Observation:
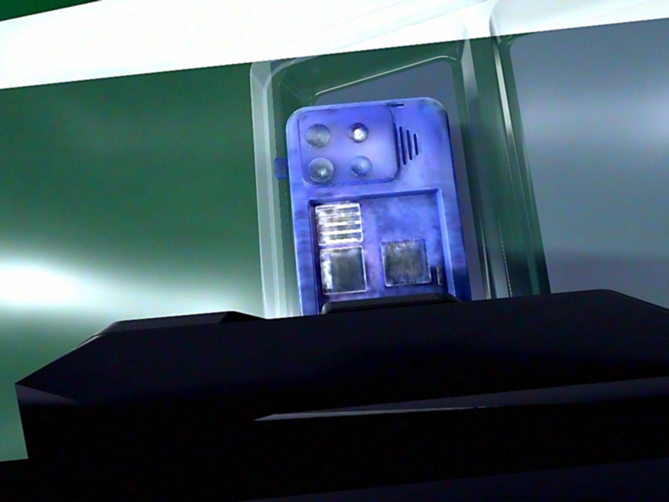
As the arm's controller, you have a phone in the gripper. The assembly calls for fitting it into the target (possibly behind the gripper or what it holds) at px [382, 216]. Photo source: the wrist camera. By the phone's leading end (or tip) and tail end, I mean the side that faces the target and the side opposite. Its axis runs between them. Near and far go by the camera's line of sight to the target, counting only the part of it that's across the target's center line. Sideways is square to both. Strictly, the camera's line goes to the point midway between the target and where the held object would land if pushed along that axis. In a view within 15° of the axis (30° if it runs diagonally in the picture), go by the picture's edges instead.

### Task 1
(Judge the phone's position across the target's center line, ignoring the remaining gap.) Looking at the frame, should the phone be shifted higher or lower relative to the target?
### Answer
Higher
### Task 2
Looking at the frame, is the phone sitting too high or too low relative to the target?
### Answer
Too low
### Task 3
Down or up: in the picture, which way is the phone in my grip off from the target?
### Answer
down
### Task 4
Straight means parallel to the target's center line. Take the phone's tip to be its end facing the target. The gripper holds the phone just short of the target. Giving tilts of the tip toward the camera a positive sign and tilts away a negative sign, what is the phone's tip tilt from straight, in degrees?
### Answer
-19°
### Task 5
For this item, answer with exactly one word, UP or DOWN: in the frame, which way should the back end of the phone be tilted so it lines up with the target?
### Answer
DOWN
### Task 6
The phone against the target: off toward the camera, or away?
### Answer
toward the camera
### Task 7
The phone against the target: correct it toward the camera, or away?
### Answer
away
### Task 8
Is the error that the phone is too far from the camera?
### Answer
No
